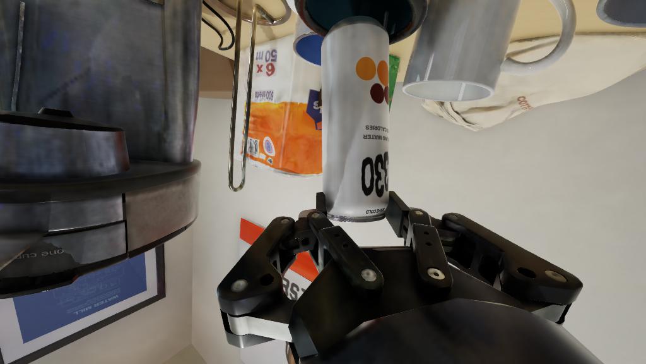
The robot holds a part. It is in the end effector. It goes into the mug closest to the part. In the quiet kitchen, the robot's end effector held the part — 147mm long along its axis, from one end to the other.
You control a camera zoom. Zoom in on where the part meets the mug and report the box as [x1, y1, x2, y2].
[220, 0, 560, 340]
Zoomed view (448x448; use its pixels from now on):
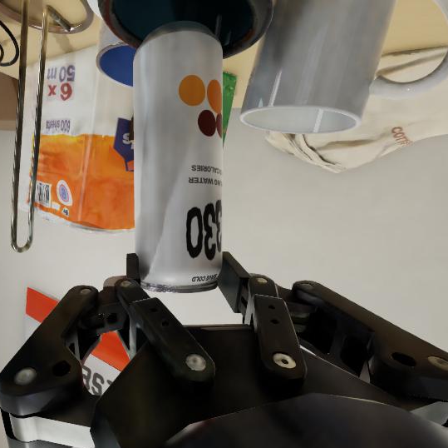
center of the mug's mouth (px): (179, 25)
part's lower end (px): (176, 48)
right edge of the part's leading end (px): (214, 46)
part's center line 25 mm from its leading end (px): (177, 89)
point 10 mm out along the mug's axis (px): (176, 43)
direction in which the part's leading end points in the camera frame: [-0.02, -1.00, -0.02]
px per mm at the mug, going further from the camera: 0.9
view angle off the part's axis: 56°
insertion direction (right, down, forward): [0.15, -0.96, -0.22]
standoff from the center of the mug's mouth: 15 mm
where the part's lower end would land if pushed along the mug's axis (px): (181, 21)
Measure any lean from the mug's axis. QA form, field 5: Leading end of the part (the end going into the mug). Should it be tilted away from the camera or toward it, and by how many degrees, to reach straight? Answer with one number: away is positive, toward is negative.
-11°
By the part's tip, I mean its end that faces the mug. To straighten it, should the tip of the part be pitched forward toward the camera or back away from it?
The tip should be pitched forward toward the camera.
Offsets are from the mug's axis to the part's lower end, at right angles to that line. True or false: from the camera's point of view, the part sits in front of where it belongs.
True
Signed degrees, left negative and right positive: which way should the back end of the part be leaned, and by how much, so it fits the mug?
-11°
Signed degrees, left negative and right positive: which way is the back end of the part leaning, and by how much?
+11°
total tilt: 15°
